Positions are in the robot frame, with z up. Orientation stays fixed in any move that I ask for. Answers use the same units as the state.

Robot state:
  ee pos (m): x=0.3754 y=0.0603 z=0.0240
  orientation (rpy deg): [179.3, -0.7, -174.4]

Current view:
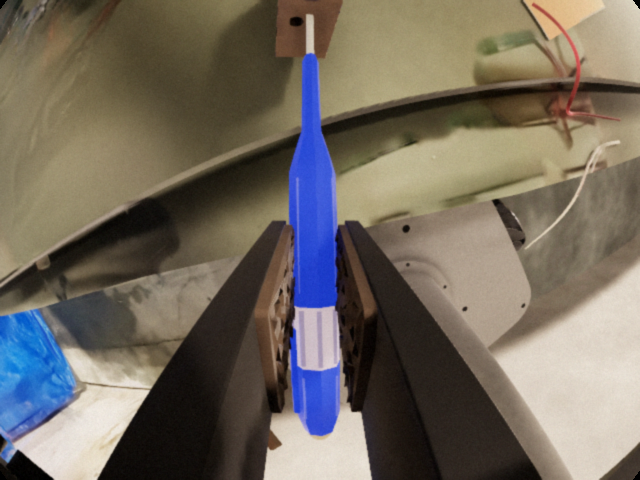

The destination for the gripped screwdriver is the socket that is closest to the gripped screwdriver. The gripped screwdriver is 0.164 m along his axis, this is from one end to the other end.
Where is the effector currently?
x=0.3754 y=0.0603 z=0.0240
